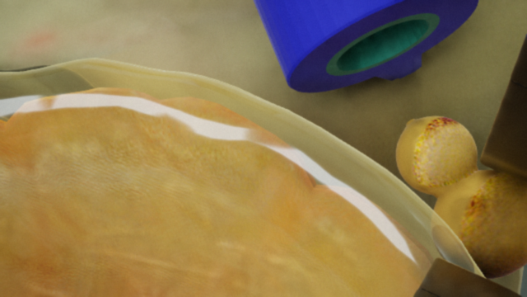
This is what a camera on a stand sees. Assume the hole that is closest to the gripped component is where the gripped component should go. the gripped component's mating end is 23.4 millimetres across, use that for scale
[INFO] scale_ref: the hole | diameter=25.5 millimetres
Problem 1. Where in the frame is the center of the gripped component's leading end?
(410, 121)
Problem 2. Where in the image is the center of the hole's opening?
(382, 46)
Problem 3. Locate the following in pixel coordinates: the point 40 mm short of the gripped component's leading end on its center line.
(515, 260)
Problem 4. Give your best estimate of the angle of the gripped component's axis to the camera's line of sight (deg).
78 deg
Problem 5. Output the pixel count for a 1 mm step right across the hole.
4.0
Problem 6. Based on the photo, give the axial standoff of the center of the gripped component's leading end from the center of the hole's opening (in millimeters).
21 mm
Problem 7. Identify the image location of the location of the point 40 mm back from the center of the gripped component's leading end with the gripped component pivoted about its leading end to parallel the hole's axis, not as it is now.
(480, 277)
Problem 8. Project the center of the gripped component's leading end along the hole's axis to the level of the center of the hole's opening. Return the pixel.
(375, 45)
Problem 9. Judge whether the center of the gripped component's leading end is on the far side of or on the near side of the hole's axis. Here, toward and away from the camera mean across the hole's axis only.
Near side
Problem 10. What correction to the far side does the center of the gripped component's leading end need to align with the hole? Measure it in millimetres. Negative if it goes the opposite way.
+3
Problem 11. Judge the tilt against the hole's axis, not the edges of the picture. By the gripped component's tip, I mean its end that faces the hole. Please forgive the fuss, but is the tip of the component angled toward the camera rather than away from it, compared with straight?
No
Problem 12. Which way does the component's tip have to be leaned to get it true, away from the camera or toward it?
Toward
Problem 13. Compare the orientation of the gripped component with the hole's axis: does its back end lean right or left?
Right
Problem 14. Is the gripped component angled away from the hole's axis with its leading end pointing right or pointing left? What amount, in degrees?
Left, 12 deg
